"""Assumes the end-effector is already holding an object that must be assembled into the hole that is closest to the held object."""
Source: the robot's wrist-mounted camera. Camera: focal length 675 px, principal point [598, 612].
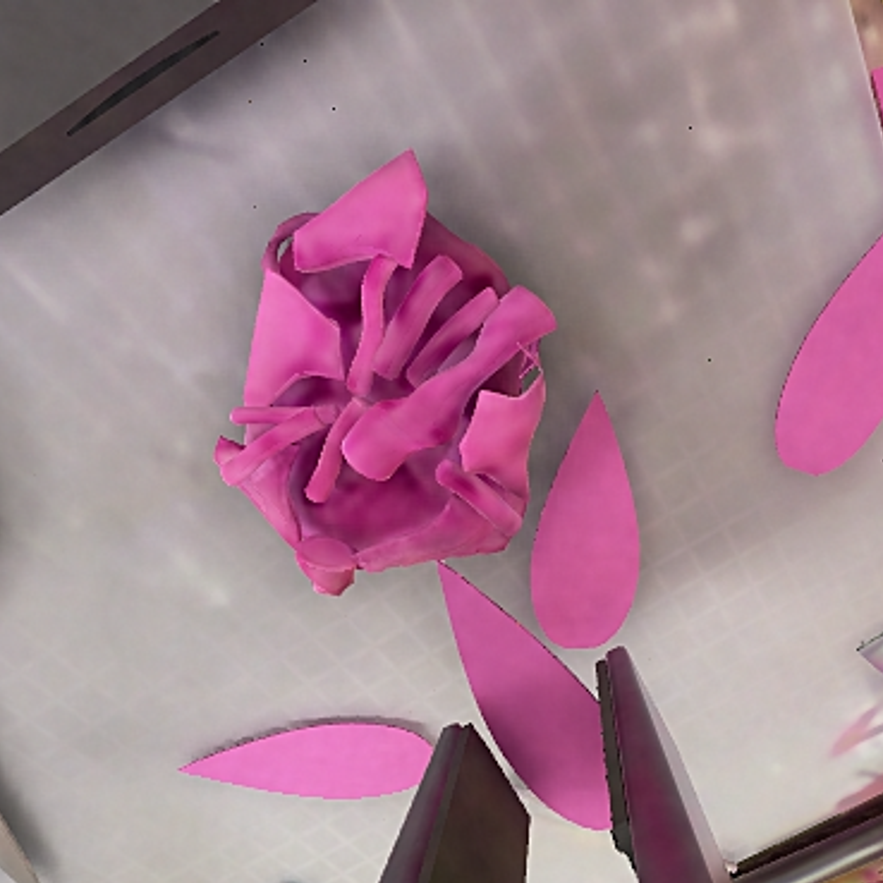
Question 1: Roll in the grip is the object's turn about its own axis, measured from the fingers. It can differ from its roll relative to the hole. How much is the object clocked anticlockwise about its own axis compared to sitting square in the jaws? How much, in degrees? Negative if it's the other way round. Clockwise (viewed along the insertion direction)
22

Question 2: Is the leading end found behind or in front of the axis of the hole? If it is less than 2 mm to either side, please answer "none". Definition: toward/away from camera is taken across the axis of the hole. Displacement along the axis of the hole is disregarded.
none

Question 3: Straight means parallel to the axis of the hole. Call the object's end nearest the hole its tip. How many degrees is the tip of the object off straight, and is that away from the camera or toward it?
5°, toward the camera

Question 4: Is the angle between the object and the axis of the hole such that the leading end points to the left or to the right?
left

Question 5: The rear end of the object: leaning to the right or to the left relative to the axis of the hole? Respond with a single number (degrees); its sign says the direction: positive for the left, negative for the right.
-2

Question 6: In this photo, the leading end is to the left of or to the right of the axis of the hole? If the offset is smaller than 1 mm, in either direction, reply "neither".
neither
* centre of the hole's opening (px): [139, 82]
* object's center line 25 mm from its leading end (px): [512, 674]
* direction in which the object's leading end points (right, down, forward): [-0.47, -0.81, -0.35]
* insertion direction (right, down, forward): [-0.47, -0.84, -0.26]
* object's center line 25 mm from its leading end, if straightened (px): [511, 680]
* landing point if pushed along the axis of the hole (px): [142, 82]
